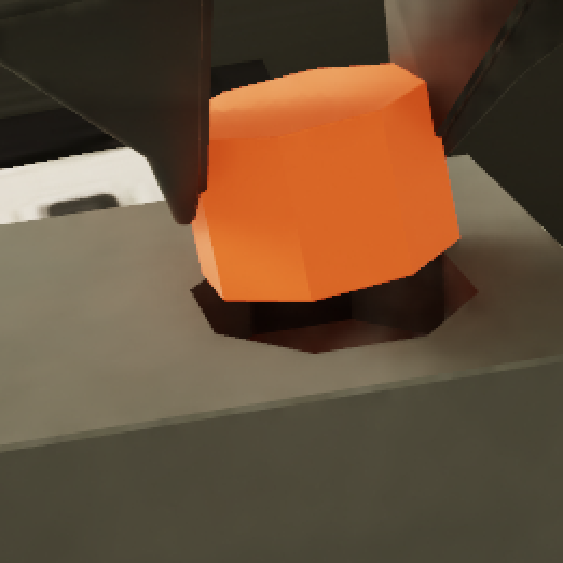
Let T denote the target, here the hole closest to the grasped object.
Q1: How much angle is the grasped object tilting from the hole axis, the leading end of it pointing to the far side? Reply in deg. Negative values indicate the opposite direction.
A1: -6
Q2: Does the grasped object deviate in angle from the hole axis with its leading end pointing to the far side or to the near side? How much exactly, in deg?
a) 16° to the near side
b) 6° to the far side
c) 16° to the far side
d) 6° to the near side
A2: d
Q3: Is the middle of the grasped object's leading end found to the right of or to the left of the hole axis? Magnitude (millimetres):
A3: left, 0.1 mm
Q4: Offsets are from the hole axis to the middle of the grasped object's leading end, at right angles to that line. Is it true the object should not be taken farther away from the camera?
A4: Yes
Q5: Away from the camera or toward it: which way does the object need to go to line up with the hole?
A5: toward
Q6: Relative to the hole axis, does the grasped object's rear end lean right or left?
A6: left
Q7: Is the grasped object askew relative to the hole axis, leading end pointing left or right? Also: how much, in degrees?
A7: right, 8°
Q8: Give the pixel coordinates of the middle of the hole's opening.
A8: (332, 290)
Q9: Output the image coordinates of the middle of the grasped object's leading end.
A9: (329, 257)
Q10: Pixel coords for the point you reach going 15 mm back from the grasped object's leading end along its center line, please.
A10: (305, 139)
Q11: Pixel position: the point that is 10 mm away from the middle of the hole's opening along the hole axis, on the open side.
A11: (327, 214)
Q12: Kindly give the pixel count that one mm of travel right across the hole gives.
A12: 8.3
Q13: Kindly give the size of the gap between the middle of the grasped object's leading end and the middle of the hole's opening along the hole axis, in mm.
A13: 3.7 mm
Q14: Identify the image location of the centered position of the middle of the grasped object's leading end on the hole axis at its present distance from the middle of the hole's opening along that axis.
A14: (330, 262)
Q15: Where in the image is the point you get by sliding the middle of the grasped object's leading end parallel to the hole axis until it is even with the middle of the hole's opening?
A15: (330, 285)
